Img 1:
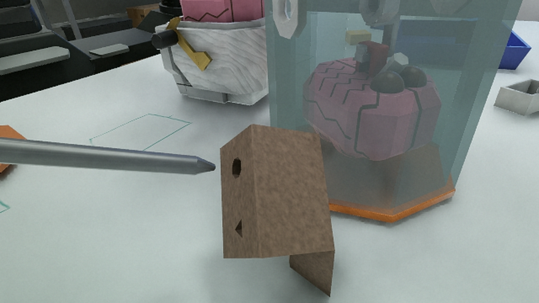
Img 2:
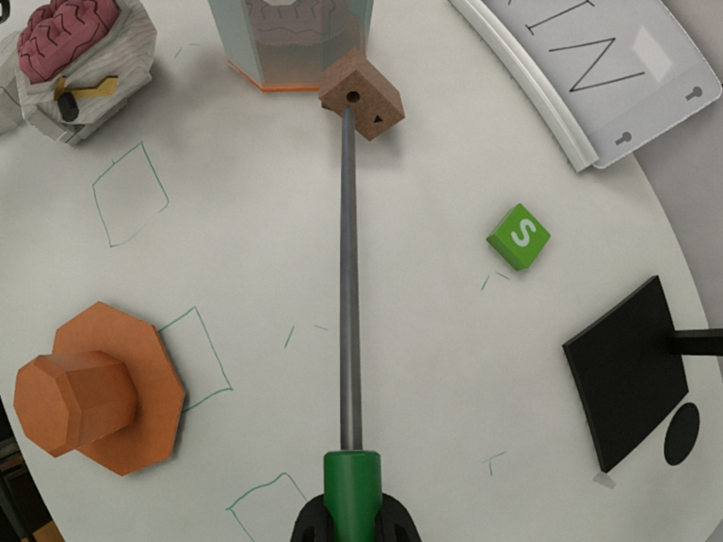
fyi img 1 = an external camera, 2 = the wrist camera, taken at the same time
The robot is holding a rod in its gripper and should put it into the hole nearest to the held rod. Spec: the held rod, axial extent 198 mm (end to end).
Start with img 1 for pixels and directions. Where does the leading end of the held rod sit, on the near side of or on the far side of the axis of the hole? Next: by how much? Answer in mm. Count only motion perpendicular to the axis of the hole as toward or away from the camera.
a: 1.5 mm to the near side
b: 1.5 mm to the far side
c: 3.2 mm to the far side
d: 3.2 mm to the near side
c
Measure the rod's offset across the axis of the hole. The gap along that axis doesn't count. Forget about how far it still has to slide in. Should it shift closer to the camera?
Yes
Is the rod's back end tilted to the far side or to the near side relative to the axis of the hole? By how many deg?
Far side, 1°
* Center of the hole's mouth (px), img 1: (236, 167)
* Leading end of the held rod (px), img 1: (215, 167)
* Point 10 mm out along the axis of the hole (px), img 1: (208, 166)
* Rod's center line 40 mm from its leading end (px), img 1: (73, 156)
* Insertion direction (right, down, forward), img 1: [0.85, 0.09, 0.52]
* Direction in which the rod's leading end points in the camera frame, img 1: [0.86, 0.10, 0.50]
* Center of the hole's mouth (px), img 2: (353, 96)
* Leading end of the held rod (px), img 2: (348, 106)
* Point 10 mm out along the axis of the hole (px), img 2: (353, 107)
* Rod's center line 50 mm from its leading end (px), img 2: (348, 172)
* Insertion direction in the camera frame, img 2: [-0.04, -0.86, 0.51]
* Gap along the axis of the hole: 6.4 mm
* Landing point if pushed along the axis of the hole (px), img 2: (348, 99)
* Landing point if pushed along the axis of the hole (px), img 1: (232, 168)
